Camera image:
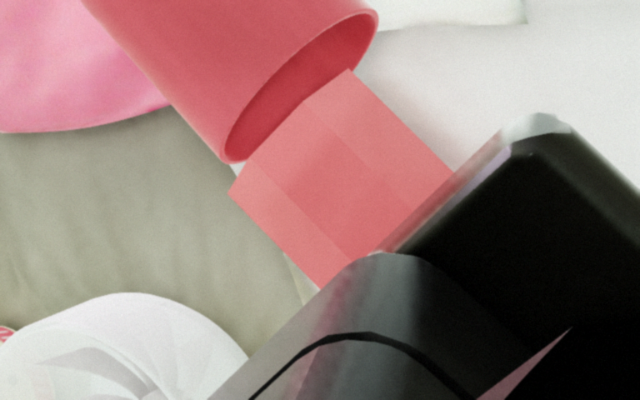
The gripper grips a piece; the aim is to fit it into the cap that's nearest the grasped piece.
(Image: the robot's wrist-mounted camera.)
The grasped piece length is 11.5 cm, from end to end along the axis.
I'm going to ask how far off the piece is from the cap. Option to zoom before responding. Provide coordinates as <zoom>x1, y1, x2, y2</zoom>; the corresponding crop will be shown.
<zoom>130, 0, 520, 390</zoom>
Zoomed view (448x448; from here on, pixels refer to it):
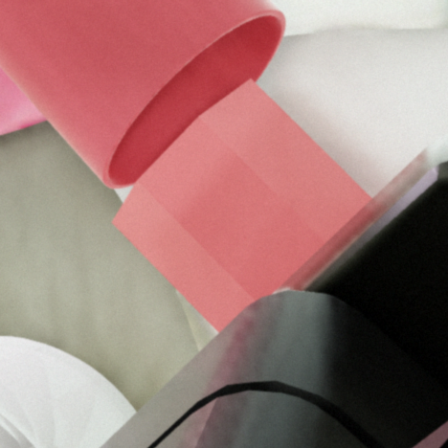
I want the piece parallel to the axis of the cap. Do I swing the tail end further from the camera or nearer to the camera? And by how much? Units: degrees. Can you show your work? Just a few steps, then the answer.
If it were straight, the piece would be seen about 76° from end-on
It's seen about 81° from end-on
Its tail end leans 81 - 76 = 5° further from the camera, so its leading end points nearer to the camera
=> Nearer, 5°
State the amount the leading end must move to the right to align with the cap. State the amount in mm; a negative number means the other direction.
5.6
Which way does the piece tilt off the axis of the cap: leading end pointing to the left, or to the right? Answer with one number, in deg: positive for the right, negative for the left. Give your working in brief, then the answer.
Leading end at (187, 153)
10 mm back along its center line: (238, 204)
If it were straight, that would be at (237, 205)
The difference has a component of 1.7 px to the right
At about 7.35 px/mm, that's 1.7 / 7.35 = 0.2 mm
Its tail end leans asin(0.2 / 10) = 1° that way, so its leading end points to the left
=> -1
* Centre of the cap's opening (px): (197, 104)
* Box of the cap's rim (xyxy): [110, 17, 281, 184]
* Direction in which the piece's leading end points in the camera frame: [-0.70, -0.71, 0.08]
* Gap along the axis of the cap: 4.3 mm
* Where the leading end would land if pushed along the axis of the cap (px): (167, 131)
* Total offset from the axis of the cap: 5.6 mm
